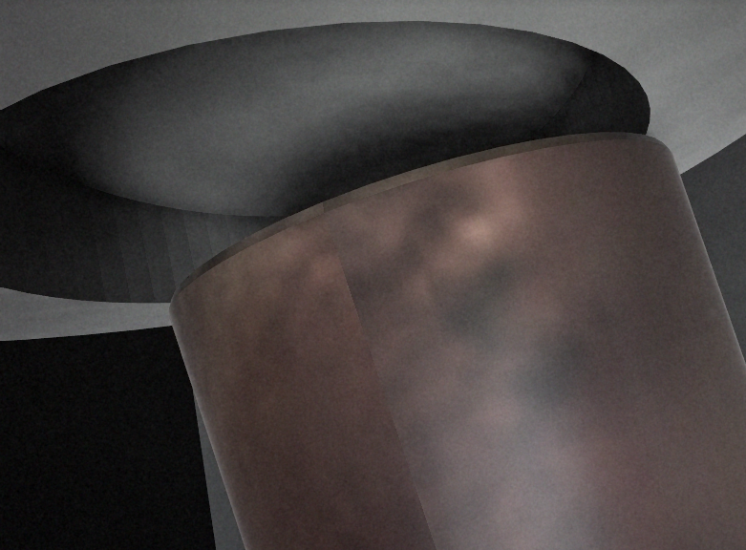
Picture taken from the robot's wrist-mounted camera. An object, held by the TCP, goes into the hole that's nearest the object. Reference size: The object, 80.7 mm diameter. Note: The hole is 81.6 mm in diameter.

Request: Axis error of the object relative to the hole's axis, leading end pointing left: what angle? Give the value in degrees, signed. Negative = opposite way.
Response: 3
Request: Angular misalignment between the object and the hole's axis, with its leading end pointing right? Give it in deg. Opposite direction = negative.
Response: -3
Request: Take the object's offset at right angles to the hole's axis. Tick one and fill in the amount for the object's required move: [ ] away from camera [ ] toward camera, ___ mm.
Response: Toward camera, 10.7 mm
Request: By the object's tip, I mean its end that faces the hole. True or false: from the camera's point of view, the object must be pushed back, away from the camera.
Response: False
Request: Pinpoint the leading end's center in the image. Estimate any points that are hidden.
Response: (443, 251)
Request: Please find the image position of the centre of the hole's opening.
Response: (378, 230)
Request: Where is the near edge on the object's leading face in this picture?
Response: (450, 152)
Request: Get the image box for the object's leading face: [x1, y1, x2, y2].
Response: [166, 126, 668, 322]
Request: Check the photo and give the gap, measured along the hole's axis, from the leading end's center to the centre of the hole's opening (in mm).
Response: 3.7
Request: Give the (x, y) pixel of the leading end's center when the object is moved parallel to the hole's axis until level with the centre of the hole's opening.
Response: (438, 232)
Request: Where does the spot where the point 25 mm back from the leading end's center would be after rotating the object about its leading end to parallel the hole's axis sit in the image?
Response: (480, 384)
